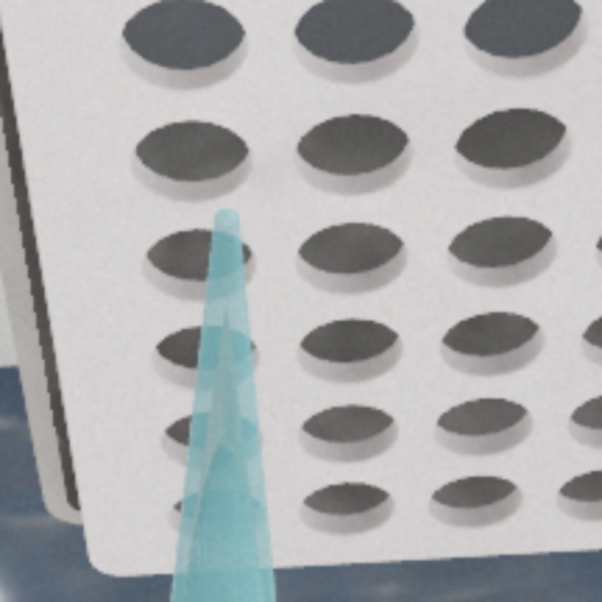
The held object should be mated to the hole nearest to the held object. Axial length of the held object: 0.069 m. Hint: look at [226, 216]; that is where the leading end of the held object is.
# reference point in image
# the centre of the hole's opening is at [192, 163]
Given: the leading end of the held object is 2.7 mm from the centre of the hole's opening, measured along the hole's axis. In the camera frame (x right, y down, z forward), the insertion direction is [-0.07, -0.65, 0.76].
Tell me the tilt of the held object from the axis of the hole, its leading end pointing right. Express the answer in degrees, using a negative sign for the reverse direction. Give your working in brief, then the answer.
Leading end at [226, 216]
20 mm back along its center line: [224, 485]
If it were straight, that would be at [229, 487]
The difference has a component of 4.9 px left
At about 17.87 px/mm, that's 4.9 / 17.87 = 0.3 mm
Its rear end leans asin(0.3 / 20) = 1° that way, so its leading end points right
Final answer: 1
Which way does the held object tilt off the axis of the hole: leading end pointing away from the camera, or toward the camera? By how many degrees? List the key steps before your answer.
Leading end at [226, 216]
20 mm back along its center line: [224, 485]
If it were straight, that would be at [229, 487]
The difference has a component of 1.5 px toward the camera
At about 10.03 px/mm, that's 1.5 / 10.03 = 0.1 mm
Its rear end leans asin(0.1 / 20) = 0° that way
Final answer: 0 degrees
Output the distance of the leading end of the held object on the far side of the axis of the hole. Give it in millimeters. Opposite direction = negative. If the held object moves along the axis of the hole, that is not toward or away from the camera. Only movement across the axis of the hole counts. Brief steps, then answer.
Leading end at [226, 216], hole at [192, 163]
Gap along the axis ≈ 2.7 mm
Pushed straight in, it lands at [226, 184]
Its miss has a component of 21.3 px away from the camera
Scale that way ≈ 10.34 px/mm
Offset = 21.3 / 10.34 = 2.1 mm
Final answer: 2.1
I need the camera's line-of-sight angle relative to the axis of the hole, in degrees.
47 degrees
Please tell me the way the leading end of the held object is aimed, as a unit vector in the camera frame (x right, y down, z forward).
[-0.06, -0.64, 0.76]
